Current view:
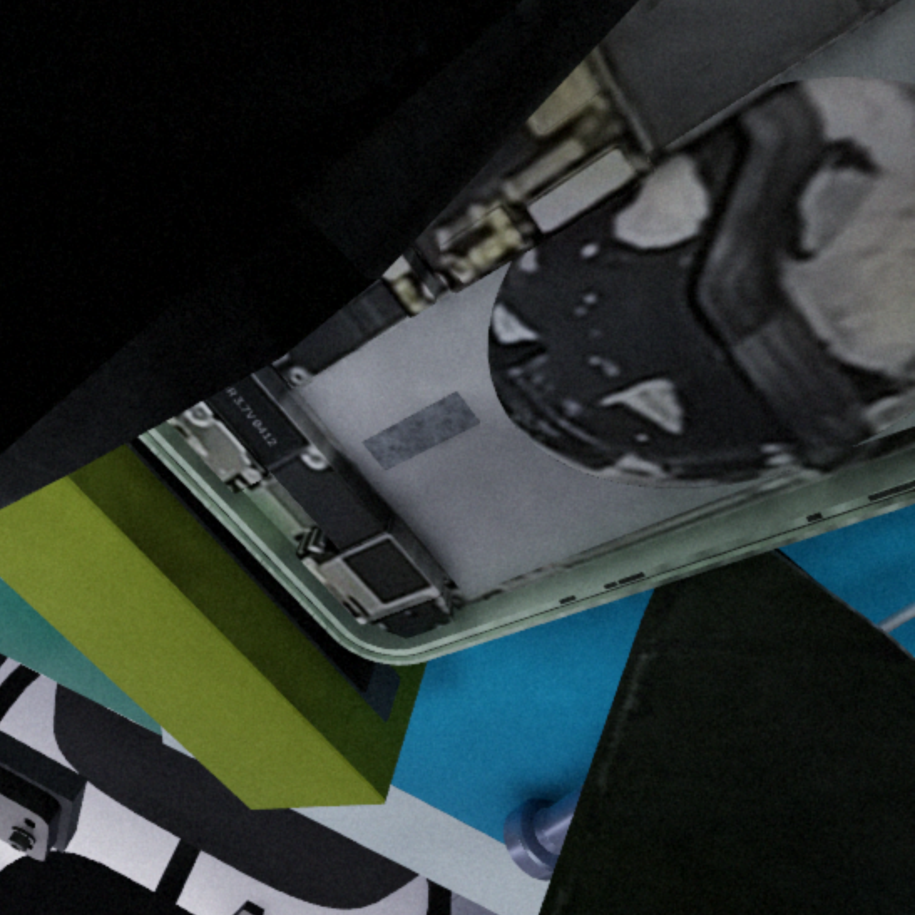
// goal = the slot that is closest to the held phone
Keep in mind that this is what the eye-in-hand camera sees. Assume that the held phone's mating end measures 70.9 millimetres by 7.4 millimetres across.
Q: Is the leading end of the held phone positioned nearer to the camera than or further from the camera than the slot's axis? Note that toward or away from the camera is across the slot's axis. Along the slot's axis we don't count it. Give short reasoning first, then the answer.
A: Leading end at [244, 528], slot at [246, 538]
Gap along the axis ≈ 2.2 mm
Pushed straight in, it lands at [235, 531]
Its miss has a component of 7.0 px nearer to the camera
Scale that way ≈ 4.24 px/mm
Offset = 7.0 / 4.24 = 1.7 mm
Answer: Nearer

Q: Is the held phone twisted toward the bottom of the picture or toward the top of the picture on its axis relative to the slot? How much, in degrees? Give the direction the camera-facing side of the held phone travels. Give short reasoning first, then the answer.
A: Across its leading end, its midline runs from [120, 397] to [352, 641]
Matched to the slot, that would run from [121, 395] to [351, 643]
So it's rolled about 1° toward the bottom of the picture
Answer: Down, 1 degree

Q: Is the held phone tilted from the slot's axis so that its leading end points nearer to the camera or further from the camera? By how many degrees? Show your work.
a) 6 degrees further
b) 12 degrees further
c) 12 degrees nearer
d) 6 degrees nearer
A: If it were straight, the held phone would be seen about 45° from end-on
It's seen about 51° from end-on
Its tail end leans 51 - 45 = 6° further from the camera, so its leading end points nearer to the camera
Answer: d

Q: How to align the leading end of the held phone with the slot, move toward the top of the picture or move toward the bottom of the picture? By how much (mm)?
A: Down, 1.7 mm

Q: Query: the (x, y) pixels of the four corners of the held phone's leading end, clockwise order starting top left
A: [130, 385], [356, 626], [348, 657], [109, 409]

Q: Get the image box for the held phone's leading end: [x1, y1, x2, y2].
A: [109, 385, 356, 657]

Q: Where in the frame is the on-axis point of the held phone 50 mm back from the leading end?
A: [518, 384]

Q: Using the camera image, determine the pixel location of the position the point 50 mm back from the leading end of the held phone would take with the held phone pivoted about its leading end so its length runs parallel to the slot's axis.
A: [516, 414]

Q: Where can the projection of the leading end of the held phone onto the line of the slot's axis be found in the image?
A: [254, 535]
